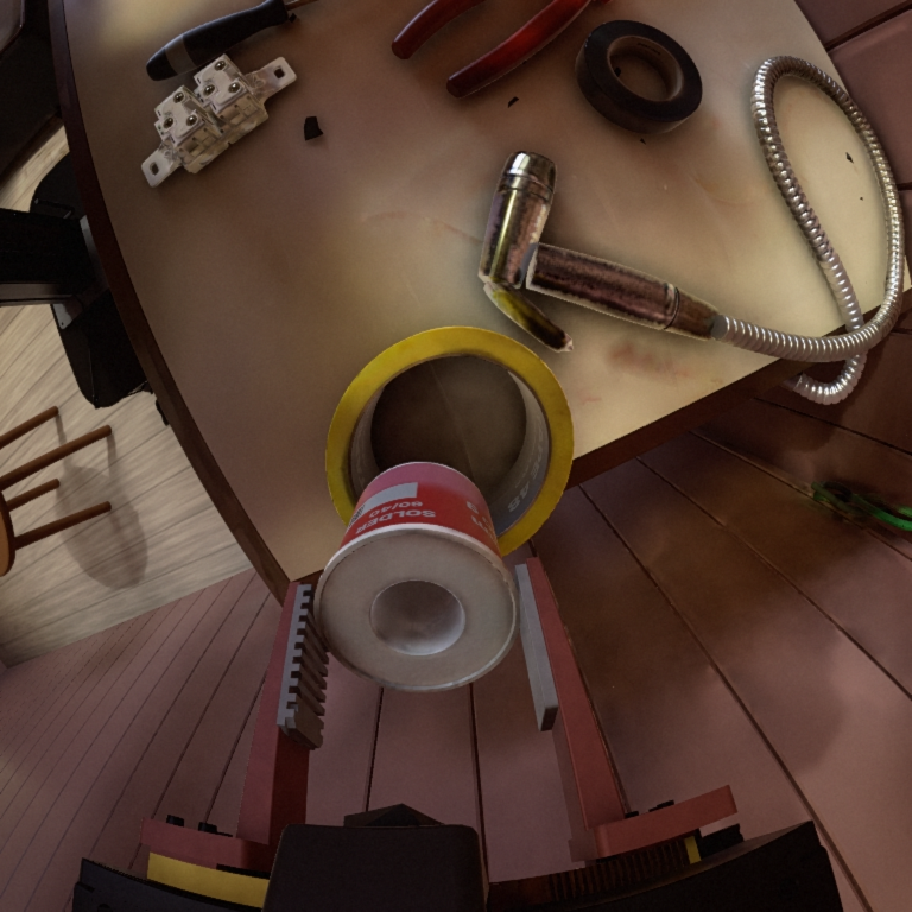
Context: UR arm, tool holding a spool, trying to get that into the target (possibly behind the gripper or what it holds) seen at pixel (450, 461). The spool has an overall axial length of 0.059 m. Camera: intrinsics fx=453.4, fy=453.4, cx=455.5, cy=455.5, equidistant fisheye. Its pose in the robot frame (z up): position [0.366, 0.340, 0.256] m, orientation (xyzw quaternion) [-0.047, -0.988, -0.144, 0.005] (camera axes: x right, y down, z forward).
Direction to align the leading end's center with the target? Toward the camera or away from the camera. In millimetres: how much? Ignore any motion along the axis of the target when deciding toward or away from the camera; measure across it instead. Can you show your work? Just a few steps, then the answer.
Leading end at (422, 526), target at (450, 461)
Gap along the axis ≈ 11.9 mm
Pushed straight in, it lands at (423, 513)
Its miss has a component of 54.0 px away from the camera
Scale that way ≈ 2.38 px/mm
Offset = 54.0 / 2.38 = 22.7 mm
Answer: 22.7 mm toward
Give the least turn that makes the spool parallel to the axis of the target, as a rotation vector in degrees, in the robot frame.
[0, 1, 0]
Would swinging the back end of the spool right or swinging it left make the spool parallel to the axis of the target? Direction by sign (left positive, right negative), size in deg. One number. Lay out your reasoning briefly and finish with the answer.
Leading end at (422, 526)
50 mm back along its center line: (417, 603)
If it were straight, that would be at (414, 603)
The difference has a component of 3.7 px right
At about 3.6 px/mm, that's 3.7 / 3.6 = 1.0 mm
Its back end leans asin(1.0 / 50) = 1° that way, so its leading end points left
Answer: +1
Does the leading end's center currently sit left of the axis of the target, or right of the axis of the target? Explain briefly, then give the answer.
Leading end at (422, 526), target at (450, 461)
Gap along the axis ≈ 11.9 mm
Pushed straight in, it lands at (423, 513)
Its miss has a component of 23.9 px left
Scale that way ≈ 2.55 px/mm
Offset = 23.9 / 2.55 = 9.4 mm
Answer: Left
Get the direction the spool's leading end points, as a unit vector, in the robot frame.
[0.02, 0.00, -1.00]
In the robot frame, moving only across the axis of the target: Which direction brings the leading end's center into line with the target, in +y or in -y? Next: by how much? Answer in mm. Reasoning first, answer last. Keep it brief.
Move right ≈ 9.4 mm, along [-0.99, 0.15, 0.00]
Move away from the camera ≈ -22.6 mm, along [0.15, 0.99, 0.00]
y: 9.4 × 0.15 + -22.6 × 0.99 = -21.0 mm
Answer: 21.0 mm -y
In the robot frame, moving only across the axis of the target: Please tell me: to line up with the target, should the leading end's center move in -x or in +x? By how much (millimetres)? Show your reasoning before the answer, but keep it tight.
Move right ≈ 9.4 mm, along [-0.99, 0.15, 0.00]
Move away from the camera ≈ -22.6 mm, along [0.15, 0.99, 0.00]
x: 9.4 × -0.99 + -22.6 × 0.15 = -12.7 mm
Answer: 12.7 mm -x
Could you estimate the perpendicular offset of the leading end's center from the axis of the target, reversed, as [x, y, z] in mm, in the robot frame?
[-12.7, -20.9, 0.0]
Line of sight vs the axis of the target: 17°
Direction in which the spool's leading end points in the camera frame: [-0.04, -0.29, 0.96]
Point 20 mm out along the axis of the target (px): (450, 478)
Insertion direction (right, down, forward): [-0.02, -0.29, 0.96]
